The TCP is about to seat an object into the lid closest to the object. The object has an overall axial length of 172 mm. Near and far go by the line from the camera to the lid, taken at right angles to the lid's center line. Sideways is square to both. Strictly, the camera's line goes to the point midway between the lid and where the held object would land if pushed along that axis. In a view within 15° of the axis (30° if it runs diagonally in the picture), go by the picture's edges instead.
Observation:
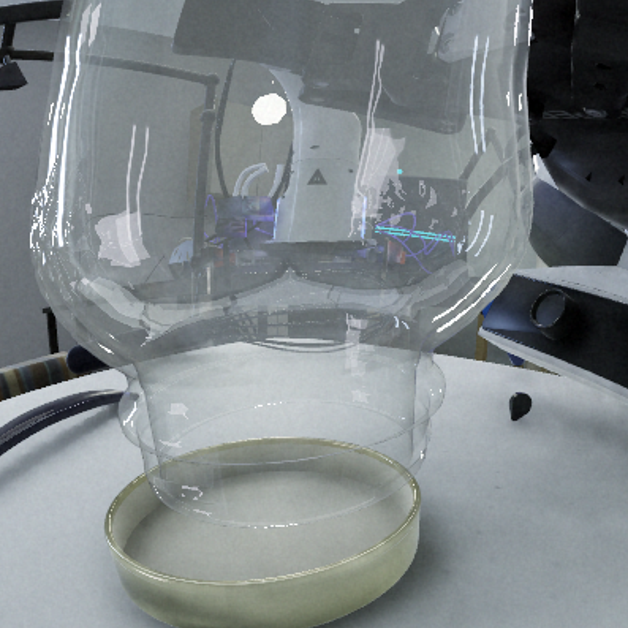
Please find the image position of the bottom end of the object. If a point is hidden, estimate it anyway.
(285, 448)
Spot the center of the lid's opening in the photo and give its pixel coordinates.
(260, 489)
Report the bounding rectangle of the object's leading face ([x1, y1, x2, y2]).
[149, 399, 425, 531]
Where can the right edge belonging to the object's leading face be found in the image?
(419, 435)
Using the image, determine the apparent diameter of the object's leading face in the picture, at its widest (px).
278 px
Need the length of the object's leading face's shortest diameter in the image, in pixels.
128 px
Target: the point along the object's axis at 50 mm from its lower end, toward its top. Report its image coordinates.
(278, 197)
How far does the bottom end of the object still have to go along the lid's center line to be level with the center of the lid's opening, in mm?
6.6 mm
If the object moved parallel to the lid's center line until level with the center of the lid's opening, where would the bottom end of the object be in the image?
(287, 477)
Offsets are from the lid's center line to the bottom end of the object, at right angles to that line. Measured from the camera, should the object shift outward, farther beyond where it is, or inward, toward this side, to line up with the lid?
Inward
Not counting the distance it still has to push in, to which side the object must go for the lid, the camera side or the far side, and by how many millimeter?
To the camera side, 4.6 mm.
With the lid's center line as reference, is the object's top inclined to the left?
Yes
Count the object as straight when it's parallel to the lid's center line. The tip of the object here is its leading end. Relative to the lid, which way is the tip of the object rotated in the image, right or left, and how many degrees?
Right, 1.7 degrees
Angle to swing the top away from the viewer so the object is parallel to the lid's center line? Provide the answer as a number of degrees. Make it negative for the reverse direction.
5.5
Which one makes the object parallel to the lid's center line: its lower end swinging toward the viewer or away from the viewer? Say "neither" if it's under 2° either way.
Toward
